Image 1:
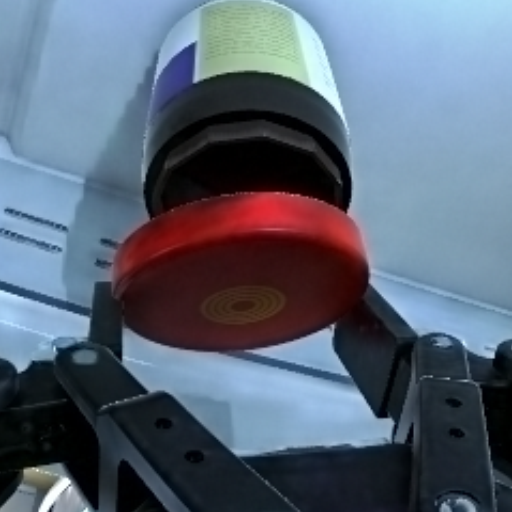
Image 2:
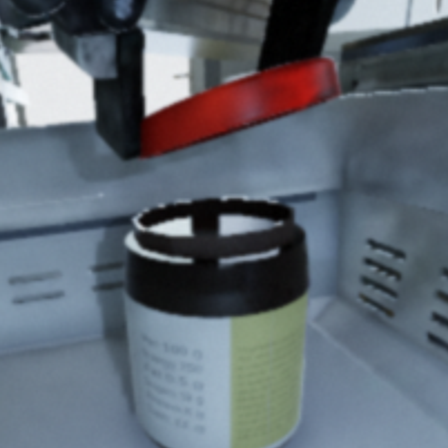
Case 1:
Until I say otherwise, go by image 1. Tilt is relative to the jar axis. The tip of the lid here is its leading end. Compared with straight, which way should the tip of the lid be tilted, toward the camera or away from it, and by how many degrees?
Away from the camera, 13°

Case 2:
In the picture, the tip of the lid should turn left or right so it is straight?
right

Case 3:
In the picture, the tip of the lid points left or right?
left

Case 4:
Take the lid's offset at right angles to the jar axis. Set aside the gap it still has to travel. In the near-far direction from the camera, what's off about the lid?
It's too near the camera.

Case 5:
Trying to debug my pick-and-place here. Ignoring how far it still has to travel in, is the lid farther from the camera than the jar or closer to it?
Closer

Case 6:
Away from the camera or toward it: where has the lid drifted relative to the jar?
Toward it

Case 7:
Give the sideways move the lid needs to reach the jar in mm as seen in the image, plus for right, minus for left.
+2.6 mm

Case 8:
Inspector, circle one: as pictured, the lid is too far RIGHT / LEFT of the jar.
Left

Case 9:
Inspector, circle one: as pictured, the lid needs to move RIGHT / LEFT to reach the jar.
Right
